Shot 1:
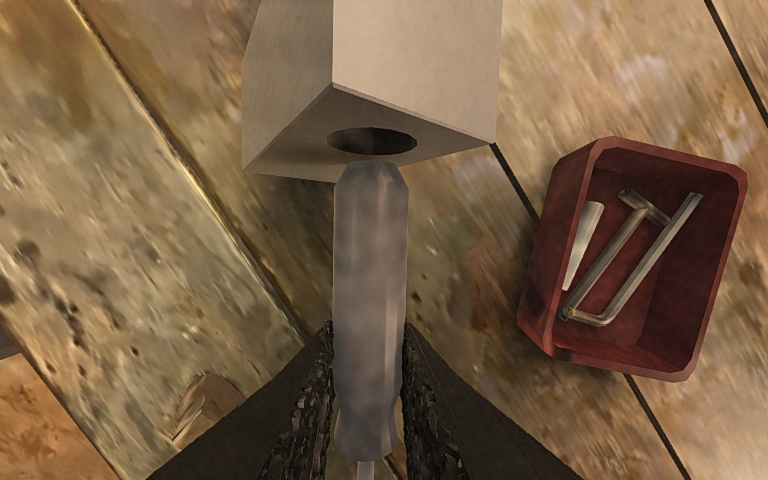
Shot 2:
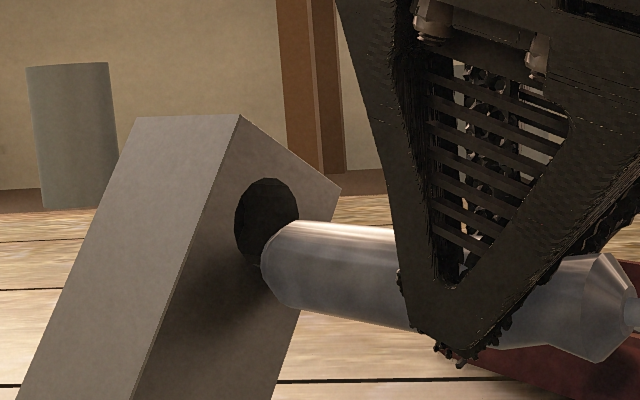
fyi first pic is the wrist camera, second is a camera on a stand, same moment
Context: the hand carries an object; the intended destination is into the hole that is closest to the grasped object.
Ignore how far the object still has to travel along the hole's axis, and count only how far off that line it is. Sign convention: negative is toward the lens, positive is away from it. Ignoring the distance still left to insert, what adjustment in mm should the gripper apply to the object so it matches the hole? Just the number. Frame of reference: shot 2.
-3
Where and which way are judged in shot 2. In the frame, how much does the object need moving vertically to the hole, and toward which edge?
10 mm, toward the top edge
